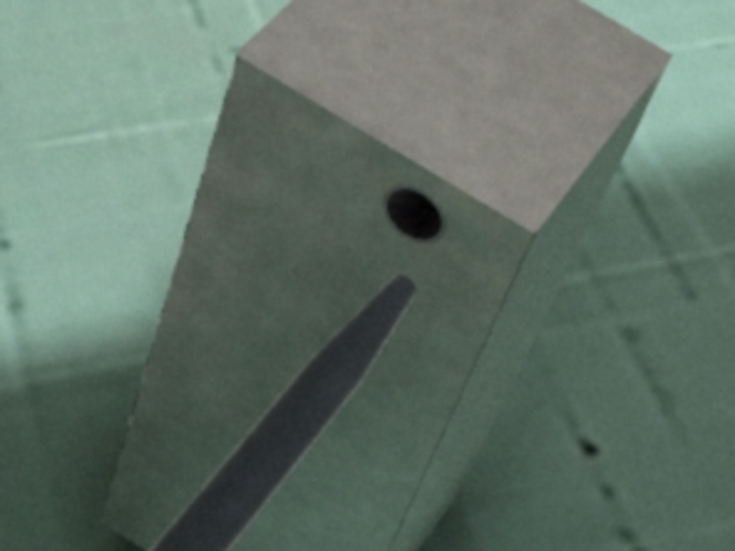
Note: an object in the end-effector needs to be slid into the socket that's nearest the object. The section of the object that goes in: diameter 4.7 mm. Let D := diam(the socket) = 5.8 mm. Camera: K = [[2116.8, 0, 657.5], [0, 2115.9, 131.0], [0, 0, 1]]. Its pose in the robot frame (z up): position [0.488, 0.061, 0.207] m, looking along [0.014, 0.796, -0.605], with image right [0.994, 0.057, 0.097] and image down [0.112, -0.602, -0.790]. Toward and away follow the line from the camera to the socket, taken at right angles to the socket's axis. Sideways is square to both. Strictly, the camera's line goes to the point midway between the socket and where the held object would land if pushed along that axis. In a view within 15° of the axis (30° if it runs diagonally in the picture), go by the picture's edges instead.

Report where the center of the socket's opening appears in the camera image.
[414, 214]

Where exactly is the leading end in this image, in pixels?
[403, 286]

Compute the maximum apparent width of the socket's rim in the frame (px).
61 px

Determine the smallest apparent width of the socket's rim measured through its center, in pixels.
42 px

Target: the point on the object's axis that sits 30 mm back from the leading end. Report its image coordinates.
[221, 511]

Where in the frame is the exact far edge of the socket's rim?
[400, 230]

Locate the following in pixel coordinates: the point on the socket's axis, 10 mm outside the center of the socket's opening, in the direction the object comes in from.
[362, 275]

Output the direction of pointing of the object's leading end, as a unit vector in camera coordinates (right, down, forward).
[0.39, -0.53, 0.75]

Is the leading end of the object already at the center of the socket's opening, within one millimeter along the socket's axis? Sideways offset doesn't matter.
No

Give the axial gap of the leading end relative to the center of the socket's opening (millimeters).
13 mm

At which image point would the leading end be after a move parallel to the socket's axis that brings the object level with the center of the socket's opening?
[468, 207]

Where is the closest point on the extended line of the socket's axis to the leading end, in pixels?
[347, 292]

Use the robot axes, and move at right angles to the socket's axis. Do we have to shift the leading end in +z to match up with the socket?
No

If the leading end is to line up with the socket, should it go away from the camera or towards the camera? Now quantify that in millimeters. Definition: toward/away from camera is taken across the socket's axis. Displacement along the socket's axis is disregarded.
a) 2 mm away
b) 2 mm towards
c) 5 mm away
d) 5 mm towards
c

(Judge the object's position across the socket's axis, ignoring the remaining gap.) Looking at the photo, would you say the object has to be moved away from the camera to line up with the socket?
Yes

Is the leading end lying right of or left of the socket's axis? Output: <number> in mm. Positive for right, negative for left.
+4

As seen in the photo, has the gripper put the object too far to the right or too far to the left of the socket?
It has put it too far to the right.

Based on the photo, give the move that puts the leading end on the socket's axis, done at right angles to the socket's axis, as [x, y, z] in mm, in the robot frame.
[-5.3, 1.9, -3.2]

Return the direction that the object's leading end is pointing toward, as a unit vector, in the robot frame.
[0.34, 0.94, 0.01]

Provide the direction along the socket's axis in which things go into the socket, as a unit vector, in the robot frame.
[0.34, 0.94, 0.00]

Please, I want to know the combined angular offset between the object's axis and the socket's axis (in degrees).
0°
